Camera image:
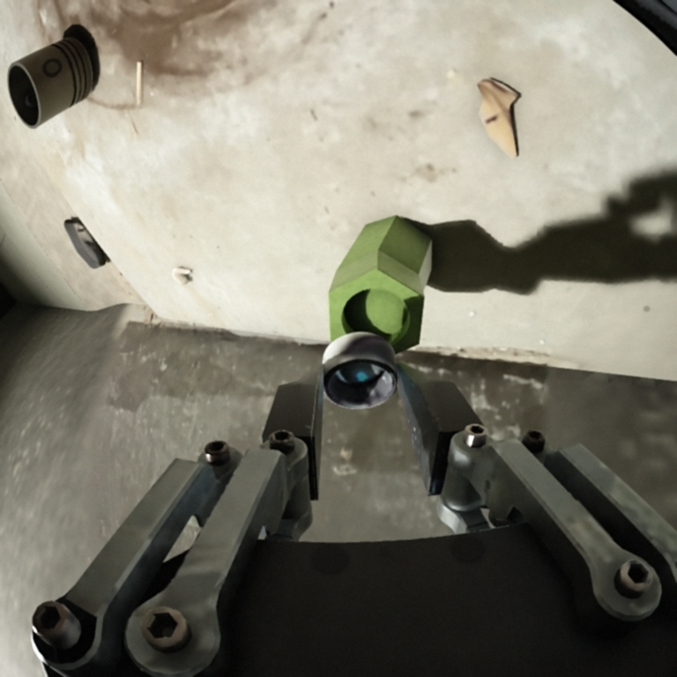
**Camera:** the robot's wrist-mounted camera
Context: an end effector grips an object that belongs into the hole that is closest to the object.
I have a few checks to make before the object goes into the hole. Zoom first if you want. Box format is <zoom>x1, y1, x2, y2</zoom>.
<zoom>290, 250, 470, 430</zoom>
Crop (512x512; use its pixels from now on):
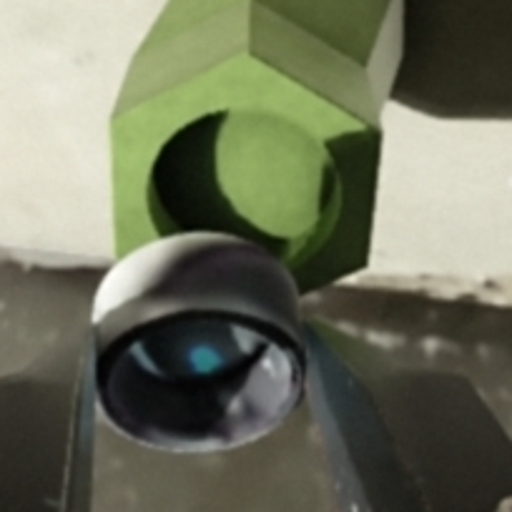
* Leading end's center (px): (196, 306)
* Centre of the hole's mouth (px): (243, 198)
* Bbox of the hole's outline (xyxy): [146, 108, 341, 280]
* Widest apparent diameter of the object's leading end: 203 px
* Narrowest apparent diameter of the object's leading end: 143 px
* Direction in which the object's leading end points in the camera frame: [-0.01, -0.67, 0.74]
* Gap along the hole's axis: 17.6 mm
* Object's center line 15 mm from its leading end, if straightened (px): (189, 370)
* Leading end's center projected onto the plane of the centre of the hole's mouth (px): (203, 245)
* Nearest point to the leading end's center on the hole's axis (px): (241, 256)
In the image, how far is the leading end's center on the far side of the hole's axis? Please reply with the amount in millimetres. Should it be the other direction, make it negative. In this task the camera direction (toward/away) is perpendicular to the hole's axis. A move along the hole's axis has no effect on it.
9.1
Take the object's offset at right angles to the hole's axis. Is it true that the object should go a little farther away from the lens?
No
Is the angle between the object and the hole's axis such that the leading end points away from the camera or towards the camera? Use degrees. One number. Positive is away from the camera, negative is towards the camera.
-11
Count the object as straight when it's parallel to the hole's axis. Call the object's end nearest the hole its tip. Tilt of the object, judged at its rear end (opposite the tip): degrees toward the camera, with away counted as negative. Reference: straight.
-11°
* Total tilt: 13°
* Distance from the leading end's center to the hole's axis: 10.8 mm
